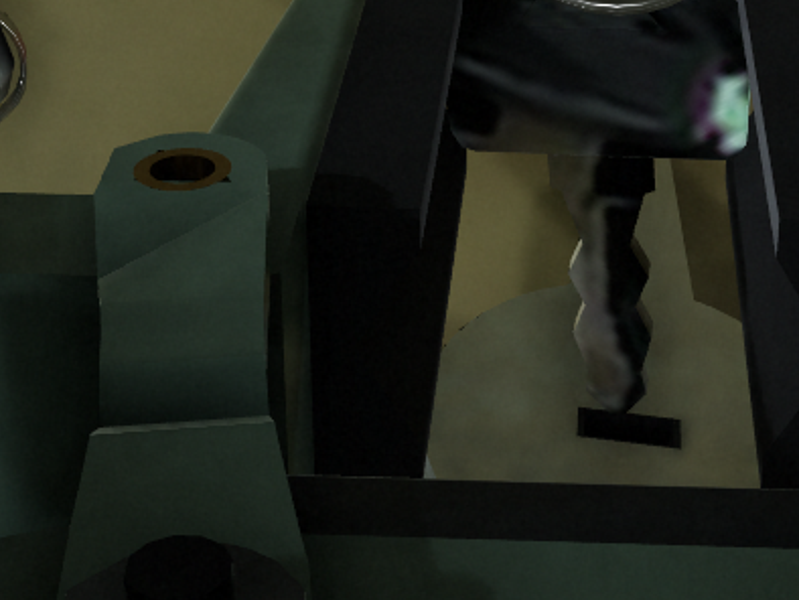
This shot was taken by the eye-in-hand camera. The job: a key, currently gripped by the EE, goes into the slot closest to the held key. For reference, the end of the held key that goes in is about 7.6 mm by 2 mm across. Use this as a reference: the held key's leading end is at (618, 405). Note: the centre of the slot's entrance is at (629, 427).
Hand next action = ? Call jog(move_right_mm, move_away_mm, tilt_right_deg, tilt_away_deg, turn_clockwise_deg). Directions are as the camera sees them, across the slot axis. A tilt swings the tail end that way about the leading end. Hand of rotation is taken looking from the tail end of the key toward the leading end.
jog(1.5, 0.3, 10, 3, -5)

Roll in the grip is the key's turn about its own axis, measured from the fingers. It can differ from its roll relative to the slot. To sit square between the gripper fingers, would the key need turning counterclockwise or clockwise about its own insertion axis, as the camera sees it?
Counterclockwise
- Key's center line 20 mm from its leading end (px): (608, 260)
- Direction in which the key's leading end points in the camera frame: [0.07, 0.78, 0.62]
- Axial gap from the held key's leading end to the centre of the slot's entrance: 3.1 mm
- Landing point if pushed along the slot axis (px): (613, 426)
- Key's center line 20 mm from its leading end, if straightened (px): (649, 258)
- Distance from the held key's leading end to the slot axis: 1.5 mm
